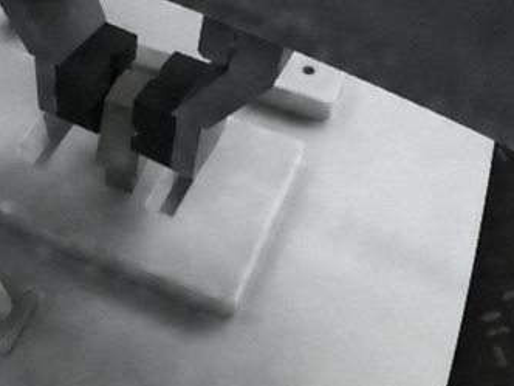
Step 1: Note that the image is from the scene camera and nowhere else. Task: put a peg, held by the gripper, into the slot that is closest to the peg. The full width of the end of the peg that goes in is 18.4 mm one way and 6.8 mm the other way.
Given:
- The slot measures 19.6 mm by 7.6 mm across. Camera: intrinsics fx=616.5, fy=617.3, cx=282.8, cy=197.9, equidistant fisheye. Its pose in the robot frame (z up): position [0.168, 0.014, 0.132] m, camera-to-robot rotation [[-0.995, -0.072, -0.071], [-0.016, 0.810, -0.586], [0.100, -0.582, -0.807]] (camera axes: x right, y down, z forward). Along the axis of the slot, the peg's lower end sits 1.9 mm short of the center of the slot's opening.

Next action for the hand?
Tilt the peg's back end 6° to the left and 5° further from the camera, pivoting on its bottom. Twist it 6° clockwise, as seen from its back end. Move the peg 9.8 mm to the right and 6.3 mm nearer to the camera. Then slide it straight in.
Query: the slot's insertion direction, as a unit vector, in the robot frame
[0.00, 0.00, -1.00]
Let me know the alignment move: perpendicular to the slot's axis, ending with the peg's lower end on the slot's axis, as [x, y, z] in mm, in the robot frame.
[-11.0, 3.9, 0.0]
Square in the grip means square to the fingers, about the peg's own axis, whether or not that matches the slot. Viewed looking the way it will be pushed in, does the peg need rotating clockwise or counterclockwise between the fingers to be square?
clockwise
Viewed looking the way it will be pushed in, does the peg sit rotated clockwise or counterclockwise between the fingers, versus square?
counterclockwise
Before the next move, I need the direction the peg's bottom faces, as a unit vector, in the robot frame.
[0.11, -0.06, -0.99]
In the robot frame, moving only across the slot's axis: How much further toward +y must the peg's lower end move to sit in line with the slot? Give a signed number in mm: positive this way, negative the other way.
+3.9
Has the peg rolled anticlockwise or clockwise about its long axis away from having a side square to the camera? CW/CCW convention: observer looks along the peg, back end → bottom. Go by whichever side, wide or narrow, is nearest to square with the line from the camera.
clockwise
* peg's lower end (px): (133, 159)
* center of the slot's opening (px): (176, 180)
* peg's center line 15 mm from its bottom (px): (134, 121)
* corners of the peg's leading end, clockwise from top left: (134, 127), (159, 136), (131, 194), (105, 185)
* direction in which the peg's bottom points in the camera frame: [-0.21, 0.52, 0.83]
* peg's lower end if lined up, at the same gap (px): (175, 175)
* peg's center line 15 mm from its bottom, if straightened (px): (127, 117)
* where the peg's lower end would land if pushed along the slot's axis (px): (133, 164)
